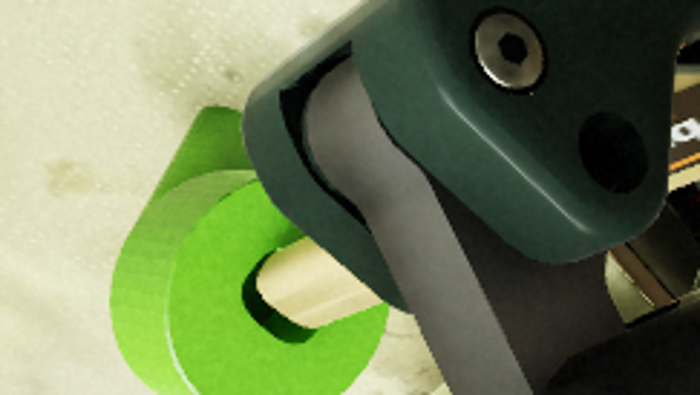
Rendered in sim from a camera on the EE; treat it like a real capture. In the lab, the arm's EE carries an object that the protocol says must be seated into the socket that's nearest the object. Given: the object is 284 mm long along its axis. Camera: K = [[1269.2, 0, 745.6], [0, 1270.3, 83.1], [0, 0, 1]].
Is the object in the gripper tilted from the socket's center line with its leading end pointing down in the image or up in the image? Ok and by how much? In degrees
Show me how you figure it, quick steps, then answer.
Leading end at (298, 289)
50 mm back along its center line: (393, 247)
If it were straight, that would be at (418, 306)
The difference has a component of 54.5 px up in the image
At about 4.44 px/mm, that's 54.5 / 4.44 = 12.3 mm
Its tail end leans asin(12.3 / 50) = 14° that way, so its leading end points down in the image
Answer: Down, 14 degrees
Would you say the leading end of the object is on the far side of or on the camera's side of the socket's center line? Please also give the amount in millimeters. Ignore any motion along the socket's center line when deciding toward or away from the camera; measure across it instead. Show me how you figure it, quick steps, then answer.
Leading end at (298, 289), socket at (288, 297)
Gap along the axis ≈ 5.5 mm
Pushed straight in, it lands at (287, 287)
Its miss has a component of 3.1 px towards the camera
Scale that way ≈ 3.47 px/mm
Offset = 3.1 / 3.47 = 0.9 mm
Answer: Camera's side, 0.9 mm
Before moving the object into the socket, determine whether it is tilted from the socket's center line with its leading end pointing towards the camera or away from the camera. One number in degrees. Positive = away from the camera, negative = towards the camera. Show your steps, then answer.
Leading end at (298, 289)
50 mm back along its center line: (393, 247)
If it were straight, that would be at (418, 306)
The difference has a component of 29.8 px towards the camera
At about 3.61 px/mm, that's 29.8 / 3.61 = 8.3 mm
Its tail end leans asin(8.3 / 50) = 10° that way, so its leading end points away from the camera
Answer: +10
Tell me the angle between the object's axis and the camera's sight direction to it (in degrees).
26 degrees
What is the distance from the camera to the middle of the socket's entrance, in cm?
35.3 cm
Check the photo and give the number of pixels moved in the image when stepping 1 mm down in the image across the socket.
4.0
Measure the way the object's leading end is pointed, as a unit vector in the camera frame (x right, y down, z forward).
[-0.67, 0.30, 0.68]
